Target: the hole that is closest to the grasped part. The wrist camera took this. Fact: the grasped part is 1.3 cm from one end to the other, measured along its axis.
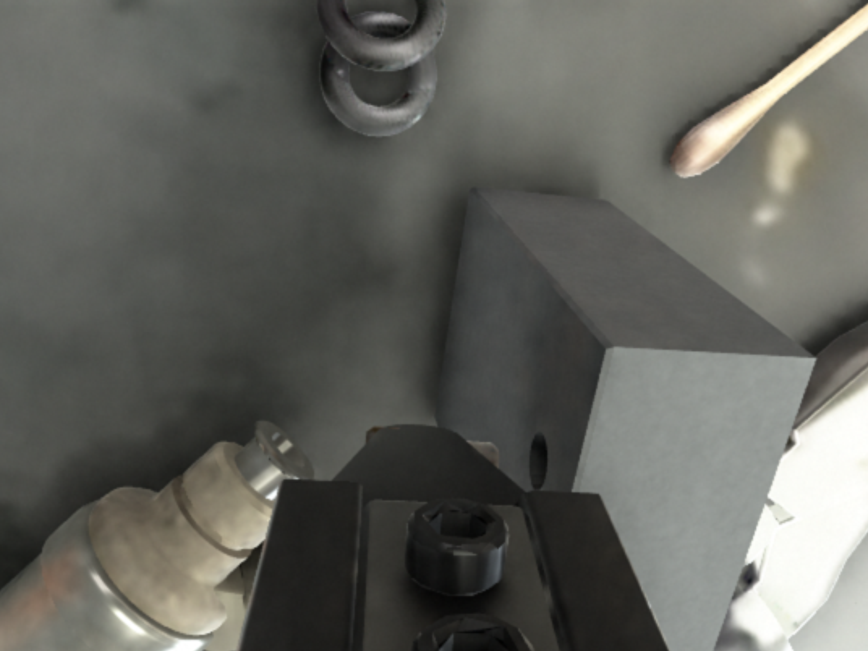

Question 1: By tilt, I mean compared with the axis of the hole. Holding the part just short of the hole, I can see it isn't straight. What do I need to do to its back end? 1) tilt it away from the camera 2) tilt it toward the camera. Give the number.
2
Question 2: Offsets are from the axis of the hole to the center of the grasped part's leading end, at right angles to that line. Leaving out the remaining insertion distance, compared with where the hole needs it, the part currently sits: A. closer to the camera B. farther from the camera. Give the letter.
B
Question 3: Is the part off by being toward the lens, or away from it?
Away from the lens, 4.0 mm.
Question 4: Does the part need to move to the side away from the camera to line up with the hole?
No
